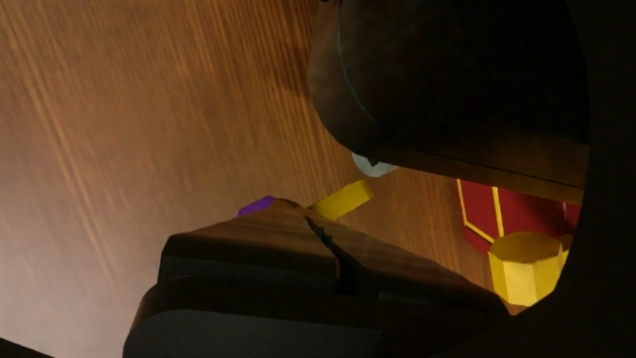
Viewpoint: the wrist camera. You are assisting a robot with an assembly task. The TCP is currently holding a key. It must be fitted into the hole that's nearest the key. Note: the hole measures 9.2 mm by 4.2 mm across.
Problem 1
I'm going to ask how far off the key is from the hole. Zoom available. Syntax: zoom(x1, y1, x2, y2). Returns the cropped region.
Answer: zoom(270, 110, 420, 260)
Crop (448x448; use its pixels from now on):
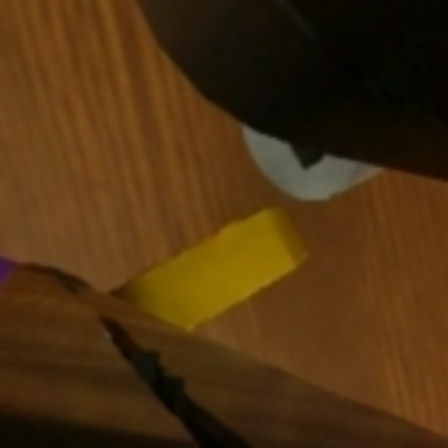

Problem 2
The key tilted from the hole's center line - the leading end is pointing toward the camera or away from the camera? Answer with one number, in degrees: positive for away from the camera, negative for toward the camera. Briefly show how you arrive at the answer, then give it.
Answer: Leading end at [293, 229]
20 mm back along its center line: [158, 305]
If it were straight, that would be at [172, 295]
The difference has a component of 19.3 px away from the camera
At about 5.28 px/mm, that's 19.3 / 5.28 = 3.7 mm
Its back end leans asin(3.7 / 20) = 11° that way, so its leading end points toward the camera
Final answer: -11

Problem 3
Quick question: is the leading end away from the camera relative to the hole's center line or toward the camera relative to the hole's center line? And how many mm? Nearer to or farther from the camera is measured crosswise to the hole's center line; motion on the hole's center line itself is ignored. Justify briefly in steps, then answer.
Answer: Leading end at [293, 229], hole at [295, 130]
Gap along the axis ≈ 0.5 mm
Pushed straight in, it lands at [295, 228]
Its miss has a component of 44.1 px away from the camera
Scale that way ≈ 5.91 px/mm
Offset = 44.1 / 5.91 = 7.5 mm
Final answer: away, 7.5 mm

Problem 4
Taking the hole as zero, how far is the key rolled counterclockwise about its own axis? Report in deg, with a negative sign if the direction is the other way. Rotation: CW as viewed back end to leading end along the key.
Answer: +1

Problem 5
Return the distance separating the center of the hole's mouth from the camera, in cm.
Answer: 14.9 cm

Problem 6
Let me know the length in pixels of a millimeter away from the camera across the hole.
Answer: 6.1
